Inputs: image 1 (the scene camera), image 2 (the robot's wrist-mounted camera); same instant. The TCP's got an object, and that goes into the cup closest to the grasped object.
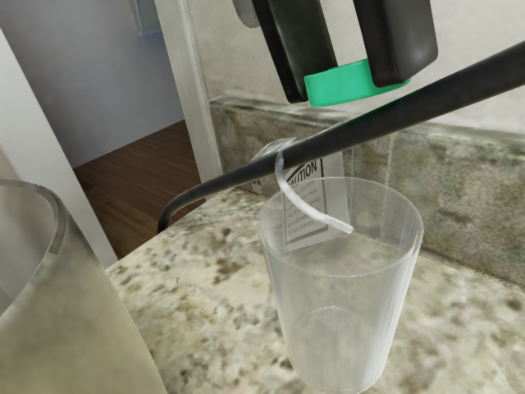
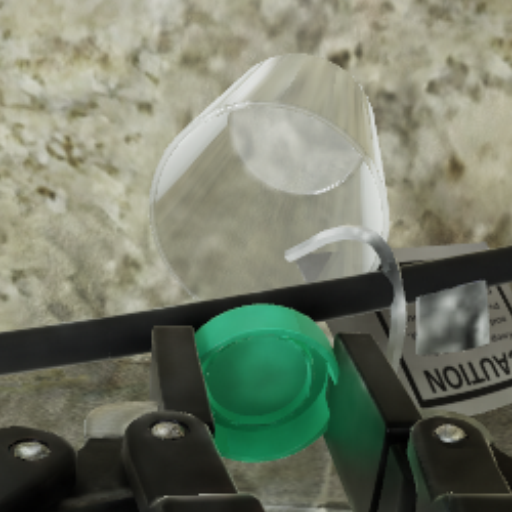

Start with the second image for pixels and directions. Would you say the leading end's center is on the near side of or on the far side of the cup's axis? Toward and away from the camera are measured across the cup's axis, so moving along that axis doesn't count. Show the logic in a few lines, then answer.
The second image: leading end at x=256, y=370, cup at x=267, y=220
The first image: leading end at x=358, y=94, cup at x=335, y=216
Let g be the gap along the axis, d the offset away from the second image's camera, and s the offset to the right in the second image
s ≈ 7.2 mm
In the second image it looks 27.3 mm out along the axis: 0.38 g + 0.92 d - 0.04 s = 27.3
In the first image it looks 37.4 mm out along the axis: 0.79 g + 0.41 d + 0.45 s = 37.4
Solving: g = 35.2 mm, d = 15.4 mm
Final answer: Far side
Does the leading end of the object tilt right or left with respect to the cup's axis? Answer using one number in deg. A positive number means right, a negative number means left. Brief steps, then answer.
Leading end at x=256, y=370
10 mm back along its center line: x=262, y=401
If it were straight, that would be at x=247, y=398
The difference has a component of 15.5 px right
At about 5.5 px/mm, that's 15.5 / 5.5 = 2.8 mm
Its tail end leans asin(2.8 / 10) = 16° that way, so its leading end points left
Final answer: -16
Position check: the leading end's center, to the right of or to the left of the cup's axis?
Right
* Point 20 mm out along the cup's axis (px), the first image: x=336, y=163
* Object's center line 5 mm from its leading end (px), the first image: x=355, y=77
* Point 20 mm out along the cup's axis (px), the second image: x=253, y=256
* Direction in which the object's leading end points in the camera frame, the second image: [0.05, -0.54, 0.84]
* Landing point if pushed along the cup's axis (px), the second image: x=278, y=290
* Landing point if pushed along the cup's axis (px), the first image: x=354, y=190
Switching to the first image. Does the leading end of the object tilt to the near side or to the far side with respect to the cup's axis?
Near side
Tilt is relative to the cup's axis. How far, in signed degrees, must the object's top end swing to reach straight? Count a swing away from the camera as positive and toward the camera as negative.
-12°
